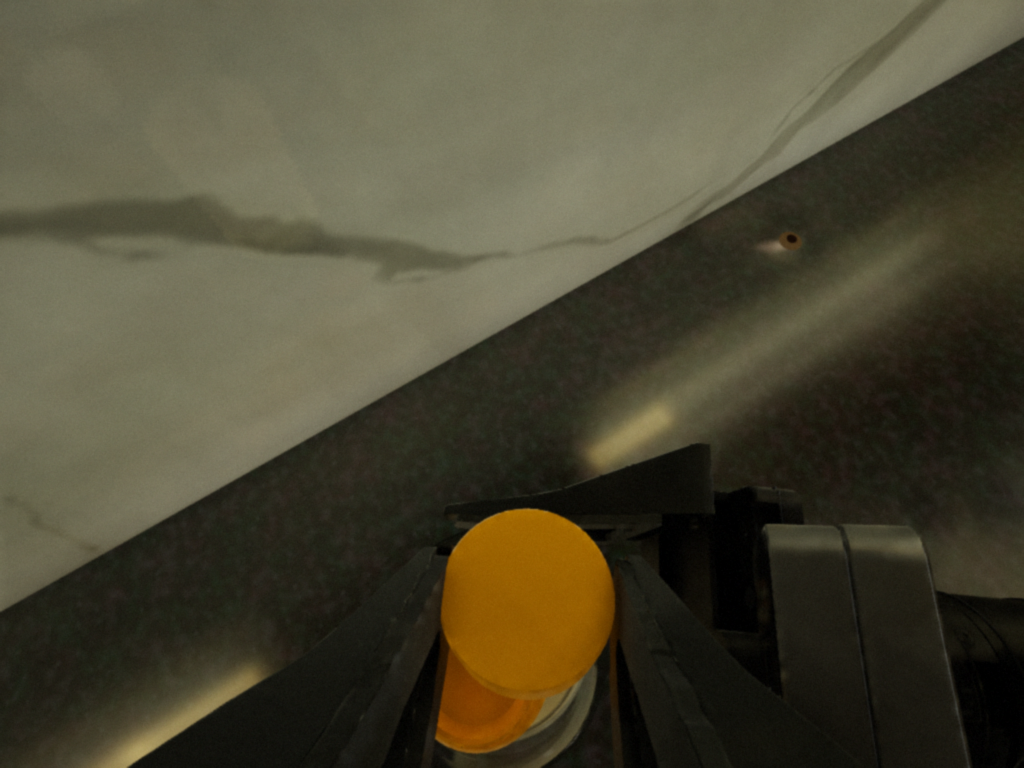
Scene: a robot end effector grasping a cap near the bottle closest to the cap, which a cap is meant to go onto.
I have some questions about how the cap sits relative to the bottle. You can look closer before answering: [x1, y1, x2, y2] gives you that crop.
[310, 328, 750, 768]
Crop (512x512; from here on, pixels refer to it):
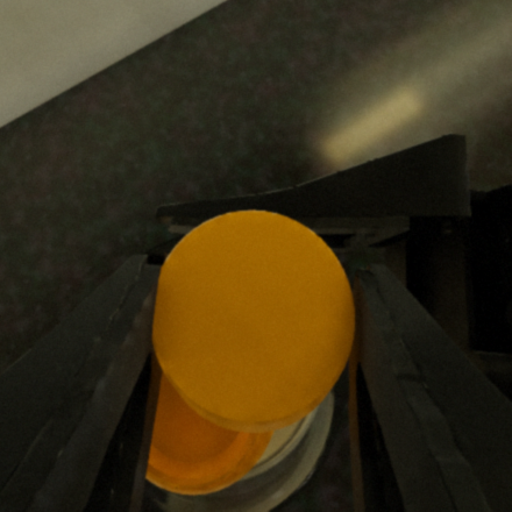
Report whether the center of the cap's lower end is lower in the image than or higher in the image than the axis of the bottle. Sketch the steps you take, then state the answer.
Leading end at (252, 324), bottle at (190, 402)
Gap along the axis ≈ 14.5 mm
Pushed straight on, it lands at (250, 325)
Its miss has a component of 77.9 px toward the top of the picture
Scale that way ≈ 6.39 px/mm
Offset = 77.9 / 6.39 = 12.2 mm
=> higher
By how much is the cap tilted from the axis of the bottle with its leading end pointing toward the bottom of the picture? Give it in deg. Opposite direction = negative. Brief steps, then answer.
Leading end at (252, 324)
10 mm back along its center line: (251, 311)
If it were straight, that would be at (253, 324)
The difference has a component of 13.5 px toward the top of the picture
At about 7.62 px/mm, that's 13.5 / 7.62 = 1.8 mm
Its tail end leans asin(1.8 / 10) = 10° that way, so its leading end points toward the bottom of the picture
=> 10
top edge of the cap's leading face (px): (251, 232)
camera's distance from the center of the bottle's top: 12.1 cm
